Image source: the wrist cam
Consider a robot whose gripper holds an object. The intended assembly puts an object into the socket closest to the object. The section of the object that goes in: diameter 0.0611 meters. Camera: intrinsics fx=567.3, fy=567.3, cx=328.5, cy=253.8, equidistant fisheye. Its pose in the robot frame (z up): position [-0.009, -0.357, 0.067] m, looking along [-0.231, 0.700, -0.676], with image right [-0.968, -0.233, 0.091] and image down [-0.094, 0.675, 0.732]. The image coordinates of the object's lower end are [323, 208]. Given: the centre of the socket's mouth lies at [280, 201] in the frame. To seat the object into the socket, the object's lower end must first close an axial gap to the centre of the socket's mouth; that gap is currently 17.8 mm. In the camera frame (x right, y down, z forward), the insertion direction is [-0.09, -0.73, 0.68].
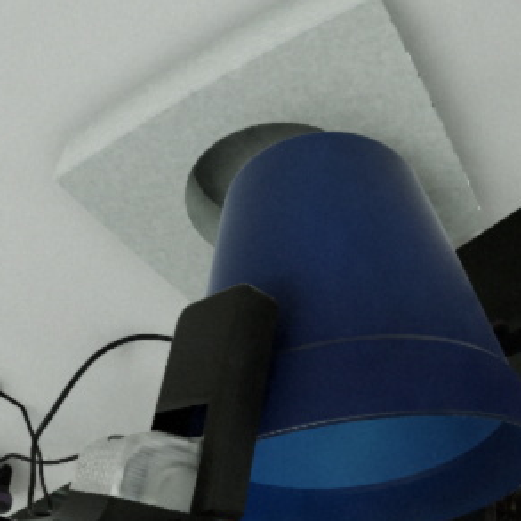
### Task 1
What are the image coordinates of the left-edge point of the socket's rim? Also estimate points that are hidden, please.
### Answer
[186, 210]
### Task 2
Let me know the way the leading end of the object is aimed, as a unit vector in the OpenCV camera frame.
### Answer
[-0.10, -0.73, 0.68]
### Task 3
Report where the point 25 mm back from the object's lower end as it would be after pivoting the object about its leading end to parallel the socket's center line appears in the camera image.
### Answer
[331, 274]
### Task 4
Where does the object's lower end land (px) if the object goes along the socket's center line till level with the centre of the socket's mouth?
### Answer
[318, 170]
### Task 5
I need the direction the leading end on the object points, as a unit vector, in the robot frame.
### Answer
[0.01, 0.00, -1.00]
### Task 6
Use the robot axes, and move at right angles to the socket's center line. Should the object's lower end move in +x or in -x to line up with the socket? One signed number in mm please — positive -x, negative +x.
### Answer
-9.5
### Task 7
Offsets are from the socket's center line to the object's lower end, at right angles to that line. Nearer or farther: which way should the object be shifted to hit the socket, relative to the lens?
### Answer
Farther
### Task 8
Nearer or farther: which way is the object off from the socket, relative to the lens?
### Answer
Nearer
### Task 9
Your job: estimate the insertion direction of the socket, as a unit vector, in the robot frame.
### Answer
[0.00, 0.00, -1.00]
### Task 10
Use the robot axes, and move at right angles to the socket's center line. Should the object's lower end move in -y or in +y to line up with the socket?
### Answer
+y
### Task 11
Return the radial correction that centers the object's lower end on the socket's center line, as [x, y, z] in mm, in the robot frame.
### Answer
[9.5, 14.8, 0.0]
